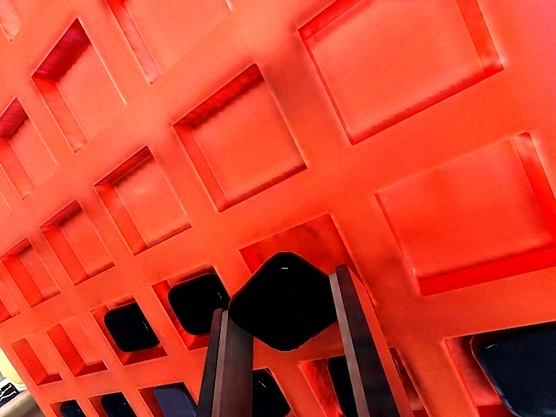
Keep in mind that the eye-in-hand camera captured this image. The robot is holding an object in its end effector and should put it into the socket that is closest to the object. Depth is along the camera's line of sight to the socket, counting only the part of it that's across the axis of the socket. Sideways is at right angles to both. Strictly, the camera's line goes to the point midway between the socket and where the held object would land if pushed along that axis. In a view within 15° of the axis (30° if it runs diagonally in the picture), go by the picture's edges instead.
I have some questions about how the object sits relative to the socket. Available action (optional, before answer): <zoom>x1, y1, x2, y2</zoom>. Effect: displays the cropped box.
<zoom>150, 120, 440, 410</zoom>
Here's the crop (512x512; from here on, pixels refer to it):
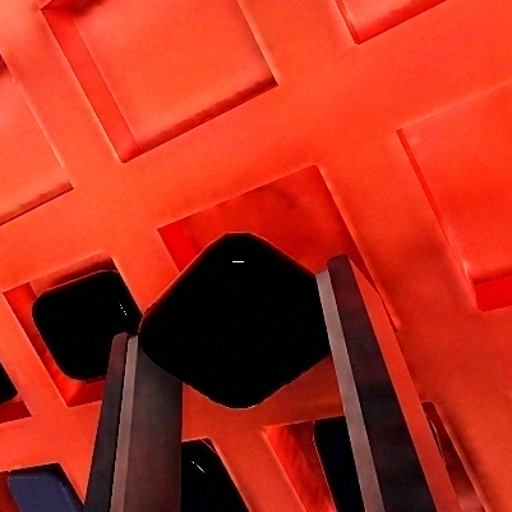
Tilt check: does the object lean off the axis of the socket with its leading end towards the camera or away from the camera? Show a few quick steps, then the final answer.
Leading end at [241, 310]
10 mm back along its center line: [234, 345]
If it were straight, that would be at [227, 337]
The difference has a component of 4.3 px away from the camera
At about 3.82 px/mm, that's 4.3 / 3.82 = 1.1 mm
Its rear end leans asin(1.1 / 10) = 6° that way, so its leading end points towards the camera
Answer: Towards
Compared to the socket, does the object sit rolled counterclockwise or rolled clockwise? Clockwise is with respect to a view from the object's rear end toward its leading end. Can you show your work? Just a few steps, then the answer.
Across its leading end, its midline runs from [182, 270] to [297, 348]
Matched to the socket, that would run from [203, 256] to [275, 358]
So it's rolled about 23° counterclockwise
Answer: Counterclockwise
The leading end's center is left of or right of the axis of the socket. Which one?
Left
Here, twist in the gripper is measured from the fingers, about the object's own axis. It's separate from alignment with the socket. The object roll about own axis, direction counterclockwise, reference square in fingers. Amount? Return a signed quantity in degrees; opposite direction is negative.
23
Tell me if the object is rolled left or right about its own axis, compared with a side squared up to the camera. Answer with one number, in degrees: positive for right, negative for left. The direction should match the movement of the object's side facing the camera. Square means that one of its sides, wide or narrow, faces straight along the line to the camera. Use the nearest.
29
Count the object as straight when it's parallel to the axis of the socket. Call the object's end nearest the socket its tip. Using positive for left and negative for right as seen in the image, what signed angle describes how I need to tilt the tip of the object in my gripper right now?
-12°
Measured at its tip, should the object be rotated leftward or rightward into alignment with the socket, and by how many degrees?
Rightward, 12°
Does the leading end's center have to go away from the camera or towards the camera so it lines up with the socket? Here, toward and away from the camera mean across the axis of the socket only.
Away
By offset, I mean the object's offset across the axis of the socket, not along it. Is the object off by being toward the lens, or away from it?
Toward the lens, 1.8 mm.
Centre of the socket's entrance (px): [269, 277]
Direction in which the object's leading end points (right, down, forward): [0.16, -0.44, 0.88]
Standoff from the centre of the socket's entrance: 20.6 mm
